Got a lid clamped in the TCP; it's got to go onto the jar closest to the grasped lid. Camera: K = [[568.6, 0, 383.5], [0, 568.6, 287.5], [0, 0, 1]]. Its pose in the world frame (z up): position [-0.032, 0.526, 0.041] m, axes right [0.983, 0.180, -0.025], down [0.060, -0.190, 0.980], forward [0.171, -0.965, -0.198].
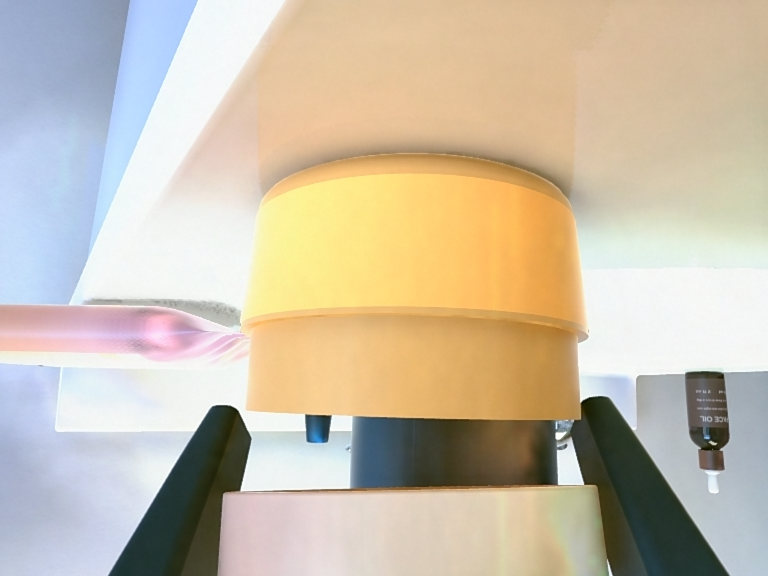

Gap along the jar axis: 14.8 mm
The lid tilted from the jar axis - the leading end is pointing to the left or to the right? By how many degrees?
Left, 3 degrees
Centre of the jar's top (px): (410, 413)
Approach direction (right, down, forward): [0.02, -0.98, 0.20]
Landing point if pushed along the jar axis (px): (409, 413)
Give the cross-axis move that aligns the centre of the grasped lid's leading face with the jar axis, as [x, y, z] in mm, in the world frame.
[-0.4, 2.8, 0.0]
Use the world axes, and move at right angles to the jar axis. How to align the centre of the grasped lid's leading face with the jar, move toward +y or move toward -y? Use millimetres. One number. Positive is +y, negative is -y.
2.8
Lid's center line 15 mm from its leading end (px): (410, 570)
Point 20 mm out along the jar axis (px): (408, 518)
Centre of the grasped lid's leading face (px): (408, 488)
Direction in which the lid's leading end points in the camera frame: [-0.02, -0.95, 0.33]
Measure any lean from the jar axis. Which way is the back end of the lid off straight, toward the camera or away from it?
Toward the camera, by 7°.
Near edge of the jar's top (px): (410, 417)
